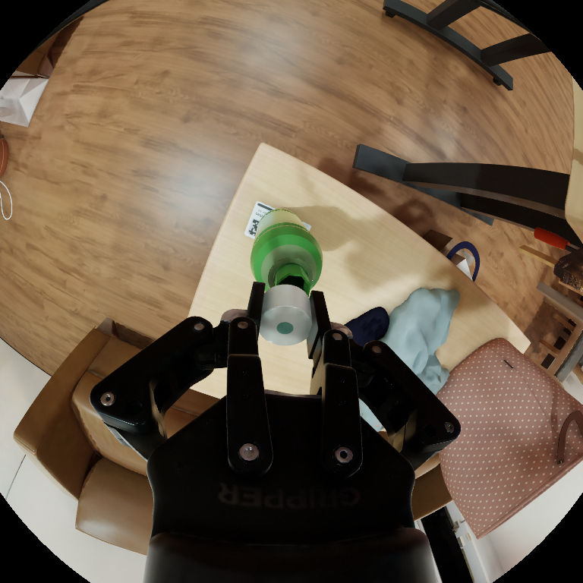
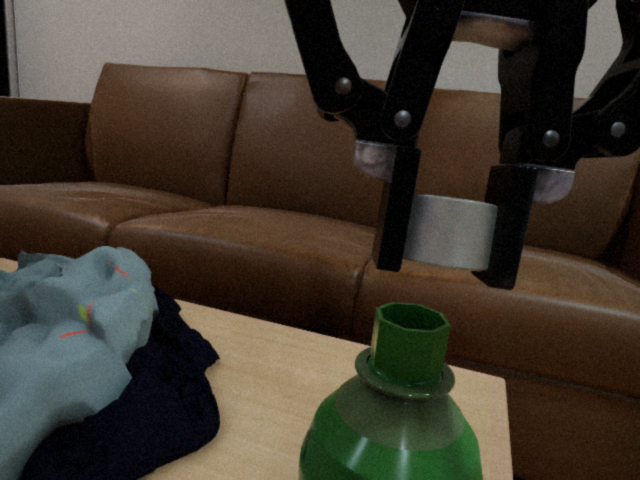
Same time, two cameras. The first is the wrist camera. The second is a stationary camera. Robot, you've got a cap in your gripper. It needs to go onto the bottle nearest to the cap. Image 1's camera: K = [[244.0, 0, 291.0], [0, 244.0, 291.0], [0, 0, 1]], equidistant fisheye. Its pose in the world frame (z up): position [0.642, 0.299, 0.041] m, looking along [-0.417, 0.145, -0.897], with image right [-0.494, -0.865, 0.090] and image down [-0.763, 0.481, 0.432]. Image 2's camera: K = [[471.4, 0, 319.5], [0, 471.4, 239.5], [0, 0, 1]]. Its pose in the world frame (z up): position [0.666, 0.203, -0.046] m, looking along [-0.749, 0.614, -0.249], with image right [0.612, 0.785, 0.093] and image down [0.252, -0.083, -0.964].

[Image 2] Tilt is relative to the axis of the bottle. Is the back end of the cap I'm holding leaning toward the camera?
No.

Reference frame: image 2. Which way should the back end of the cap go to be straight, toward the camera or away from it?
Toward the camera, by 11°.

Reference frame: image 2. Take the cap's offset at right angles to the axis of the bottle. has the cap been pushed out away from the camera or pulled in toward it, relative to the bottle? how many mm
pushed out away from the camera, 3 mm

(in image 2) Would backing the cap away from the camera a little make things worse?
Yes

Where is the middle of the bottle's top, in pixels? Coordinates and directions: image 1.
(293, 289)

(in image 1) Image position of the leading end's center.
(285, 304)

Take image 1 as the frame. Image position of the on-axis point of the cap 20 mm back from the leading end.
(285, 327)

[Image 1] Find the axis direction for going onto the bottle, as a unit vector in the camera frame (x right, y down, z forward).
[-0.09, -0.43, 0.90]

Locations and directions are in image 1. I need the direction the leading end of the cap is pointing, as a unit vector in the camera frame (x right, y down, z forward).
[-0.01, -0.58, 0.81]

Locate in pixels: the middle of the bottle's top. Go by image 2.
(412, 316)

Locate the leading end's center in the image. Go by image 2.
(439, 262)

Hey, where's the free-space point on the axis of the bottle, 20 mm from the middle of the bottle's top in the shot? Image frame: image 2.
(421, 258)

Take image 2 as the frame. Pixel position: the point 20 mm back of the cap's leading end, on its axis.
(449, 201)

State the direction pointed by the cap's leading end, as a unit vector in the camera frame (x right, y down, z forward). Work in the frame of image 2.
[-0.14, 0.99, 0.07]

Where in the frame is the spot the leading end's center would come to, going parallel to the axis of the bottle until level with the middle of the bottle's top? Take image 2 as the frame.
(430, 316)

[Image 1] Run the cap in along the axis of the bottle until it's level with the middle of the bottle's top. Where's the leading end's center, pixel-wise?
(283, 291)
